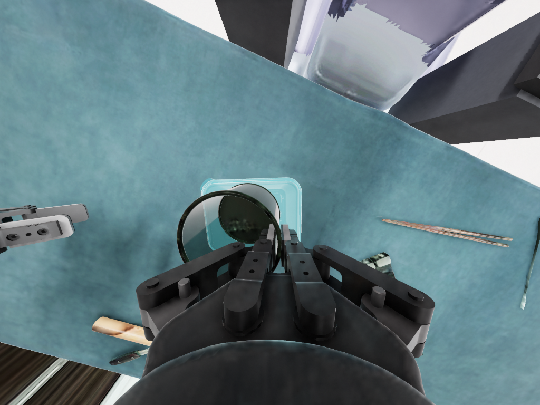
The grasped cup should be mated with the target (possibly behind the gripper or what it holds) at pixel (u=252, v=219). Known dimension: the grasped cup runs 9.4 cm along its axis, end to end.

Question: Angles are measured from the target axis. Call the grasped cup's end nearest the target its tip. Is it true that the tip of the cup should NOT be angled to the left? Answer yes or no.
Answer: no
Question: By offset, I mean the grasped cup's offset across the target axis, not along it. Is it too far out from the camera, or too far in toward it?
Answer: Too far in toward the camera, 9.8 mm.
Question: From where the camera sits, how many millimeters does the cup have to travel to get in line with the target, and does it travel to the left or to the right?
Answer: 7.3 mm, to the right
